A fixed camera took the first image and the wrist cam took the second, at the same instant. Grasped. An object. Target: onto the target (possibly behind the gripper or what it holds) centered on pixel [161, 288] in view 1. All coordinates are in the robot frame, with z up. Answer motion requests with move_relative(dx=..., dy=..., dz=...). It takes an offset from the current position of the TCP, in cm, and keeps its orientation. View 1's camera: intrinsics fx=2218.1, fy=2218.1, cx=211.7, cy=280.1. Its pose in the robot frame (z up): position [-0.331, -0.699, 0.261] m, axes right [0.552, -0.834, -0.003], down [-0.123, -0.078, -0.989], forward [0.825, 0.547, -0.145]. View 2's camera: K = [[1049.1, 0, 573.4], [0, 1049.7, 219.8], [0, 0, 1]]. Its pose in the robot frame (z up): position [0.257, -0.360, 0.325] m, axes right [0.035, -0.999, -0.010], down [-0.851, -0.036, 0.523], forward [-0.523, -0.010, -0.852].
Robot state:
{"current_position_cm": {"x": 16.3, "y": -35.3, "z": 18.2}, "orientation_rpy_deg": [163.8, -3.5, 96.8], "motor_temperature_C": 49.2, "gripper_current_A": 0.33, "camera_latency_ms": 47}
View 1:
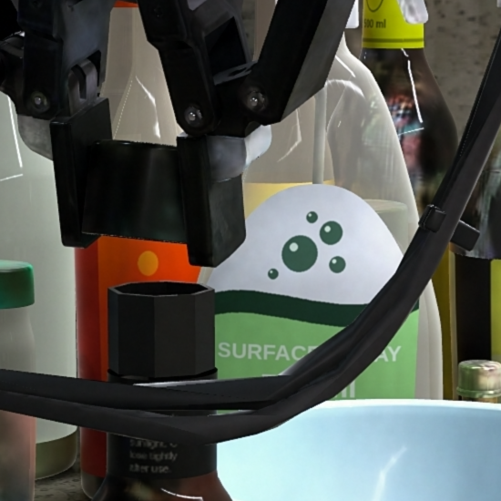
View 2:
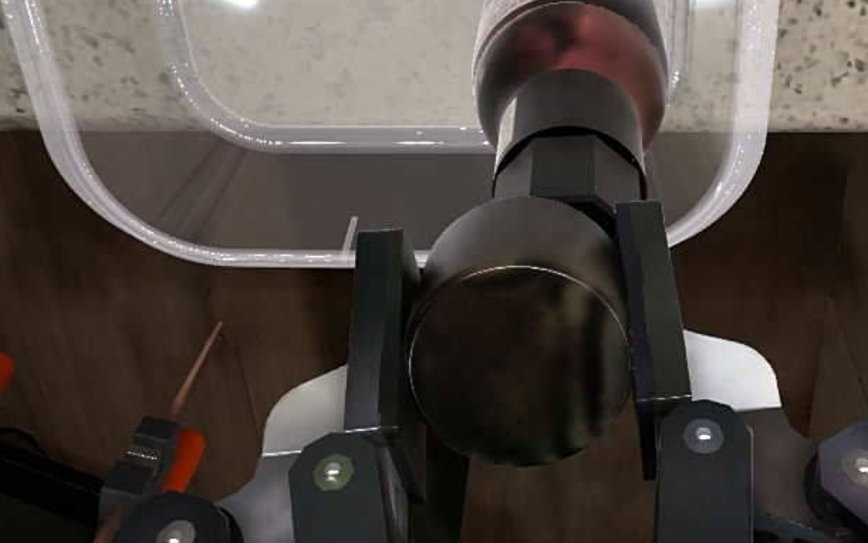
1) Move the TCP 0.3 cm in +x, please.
move_relative(dx=0.3, dy=0.0, dz=0.0)
